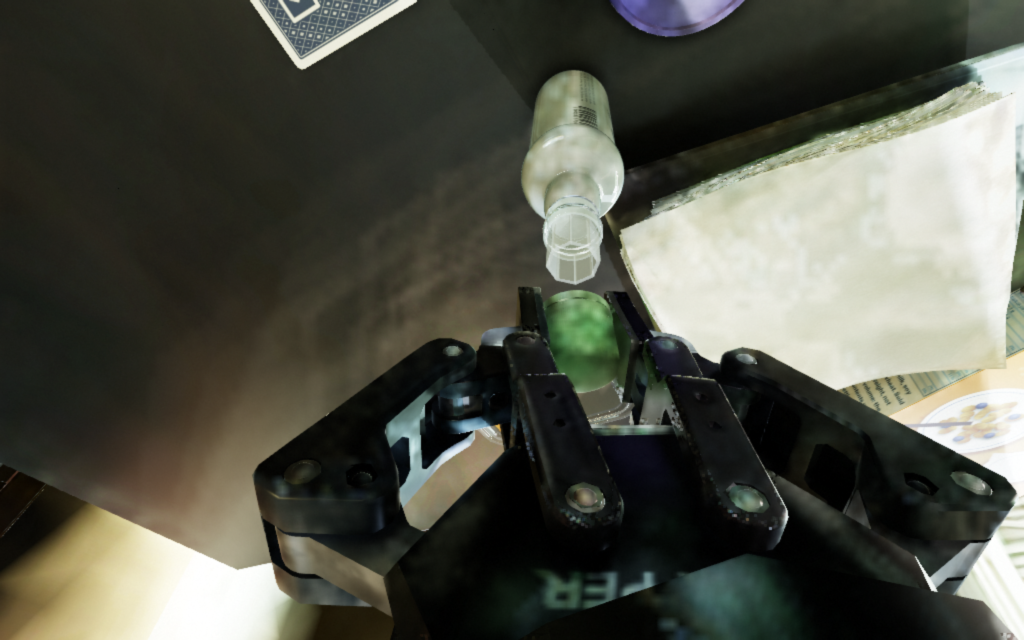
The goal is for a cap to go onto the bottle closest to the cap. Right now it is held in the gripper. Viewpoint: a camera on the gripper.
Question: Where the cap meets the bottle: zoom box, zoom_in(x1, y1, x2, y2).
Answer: zoom_in(470, 180, 700, 410)
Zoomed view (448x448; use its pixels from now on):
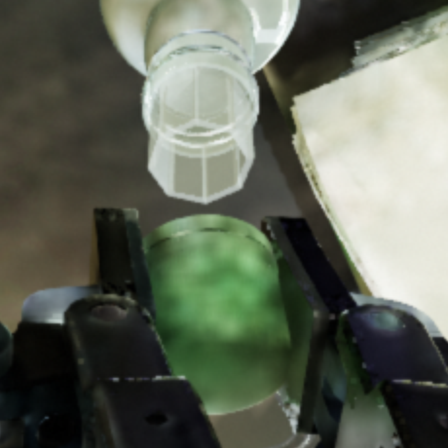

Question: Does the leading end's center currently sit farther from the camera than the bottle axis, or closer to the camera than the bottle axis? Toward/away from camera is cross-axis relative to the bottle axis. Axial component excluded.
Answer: closer

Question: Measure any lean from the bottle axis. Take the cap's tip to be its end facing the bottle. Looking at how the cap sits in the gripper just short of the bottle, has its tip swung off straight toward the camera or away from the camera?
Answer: Its tip has swung 5° toward the camera.

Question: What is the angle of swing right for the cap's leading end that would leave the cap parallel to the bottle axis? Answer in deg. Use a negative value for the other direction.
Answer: 5
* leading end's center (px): x=201, y=265
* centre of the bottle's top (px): x=200, y=162
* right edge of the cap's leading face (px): x=274, y=260
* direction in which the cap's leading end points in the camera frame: [-0.01, -0.74, 0.67]
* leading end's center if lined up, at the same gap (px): x=201, y=272
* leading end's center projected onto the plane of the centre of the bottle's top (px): x=200, y=156
